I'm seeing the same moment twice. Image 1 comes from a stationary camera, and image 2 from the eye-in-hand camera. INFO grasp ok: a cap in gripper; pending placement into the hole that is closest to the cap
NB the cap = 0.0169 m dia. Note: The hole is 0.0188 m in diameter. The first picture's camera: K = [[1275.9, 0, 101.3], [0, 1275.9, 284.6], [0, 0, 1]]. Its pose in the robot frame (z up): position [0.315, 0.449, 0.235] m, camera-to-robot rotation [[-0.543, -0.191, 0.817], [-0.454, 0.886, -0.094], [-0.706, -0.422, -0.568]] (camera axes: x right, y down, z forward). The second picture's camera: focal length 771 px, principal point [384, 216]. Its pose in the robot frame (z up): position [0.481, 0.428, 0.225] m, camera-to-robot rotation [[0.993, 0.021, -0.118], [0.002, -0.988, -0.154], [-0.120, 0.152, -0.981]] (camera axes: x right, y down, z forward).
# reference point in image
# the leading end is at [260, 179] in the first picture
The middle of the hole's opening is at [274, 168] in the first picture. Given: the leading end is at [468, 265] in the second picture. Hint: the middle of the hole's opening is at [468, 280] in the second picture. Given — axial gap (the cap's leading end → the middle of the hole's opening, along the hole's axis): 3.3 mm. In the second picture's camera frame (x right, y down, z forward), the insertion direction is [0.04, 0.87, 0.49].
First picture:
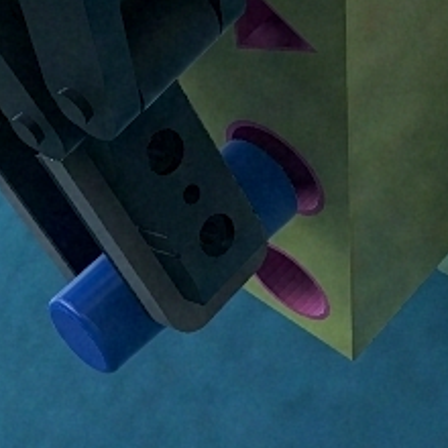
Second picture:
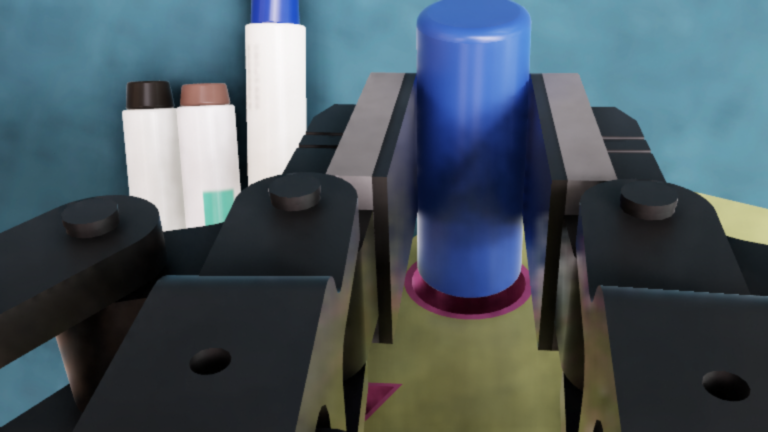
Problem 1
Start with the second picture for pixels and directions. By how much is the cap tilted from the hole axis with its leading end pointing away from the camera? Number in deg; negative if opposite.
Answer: +5
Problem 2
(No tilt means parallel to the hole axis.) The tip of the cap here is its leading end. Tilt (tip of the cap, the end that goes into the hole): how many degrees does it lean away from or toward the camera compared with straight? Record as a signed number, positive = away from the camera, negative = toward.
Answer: 5°
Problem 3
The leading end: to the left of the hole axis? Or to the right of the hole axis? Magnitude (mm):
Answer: 0 mm
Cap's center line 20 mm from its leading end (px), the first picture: [178, 252]
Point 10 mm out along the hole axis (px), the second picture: [469, 229]
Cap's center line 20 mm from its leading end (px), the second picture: [470, 159]
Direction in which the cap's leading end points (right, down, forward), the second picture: [0.05, 0.83, 0.56]
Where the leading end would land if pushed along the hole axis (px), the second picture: [468, 282]
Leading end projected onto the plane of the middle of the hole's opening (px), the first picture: [273, 167]
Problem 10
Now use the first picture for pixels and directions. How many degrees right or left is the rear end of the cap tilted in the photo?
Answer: 4° left.
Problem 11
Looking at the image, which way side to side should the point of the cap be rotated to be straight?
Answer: Left
